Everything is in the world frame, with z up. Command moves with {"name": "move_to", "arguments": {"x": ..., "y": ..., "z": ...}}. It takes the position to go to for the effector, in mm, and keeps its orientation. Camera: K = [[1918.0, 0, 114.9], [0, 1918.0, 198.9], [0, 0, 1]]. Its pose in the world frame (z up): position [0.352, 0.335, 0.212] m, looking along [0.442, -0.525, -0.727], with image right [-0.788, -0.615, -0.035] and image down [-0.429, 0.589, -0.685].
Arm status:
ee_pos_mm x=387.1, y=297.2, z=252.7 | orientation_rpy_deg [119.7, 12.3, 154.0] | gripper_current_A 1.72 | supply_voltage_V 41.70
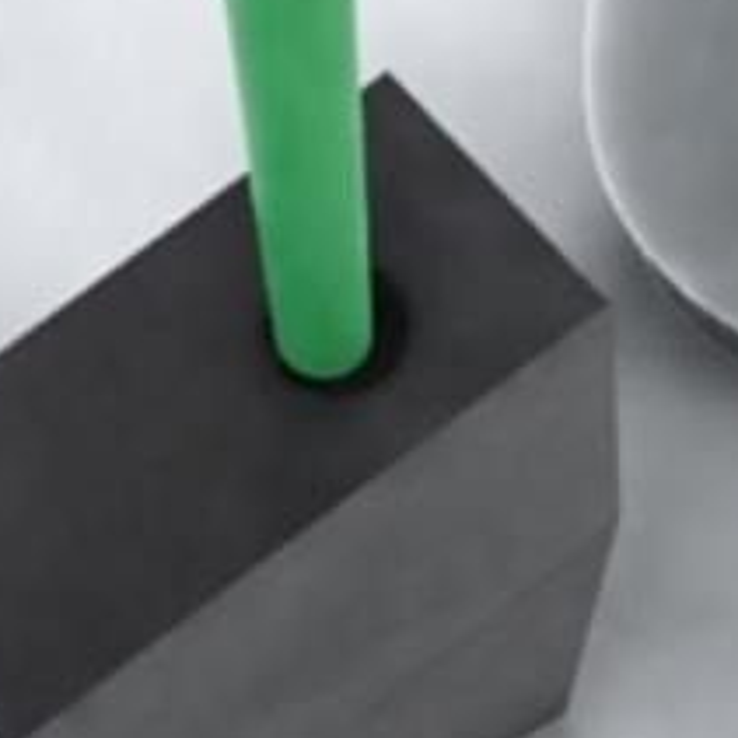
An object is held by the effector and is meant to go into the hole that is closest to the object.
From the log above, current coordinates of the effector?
x=387.1, y=297.2, z=252.7

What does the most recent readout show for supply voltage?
41.70 V

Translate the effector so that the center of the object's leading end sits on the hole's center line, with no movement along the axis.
{"name": "move_to", "arguments": {"x": 387.4, "y": 295.5, "z": 253.3}}
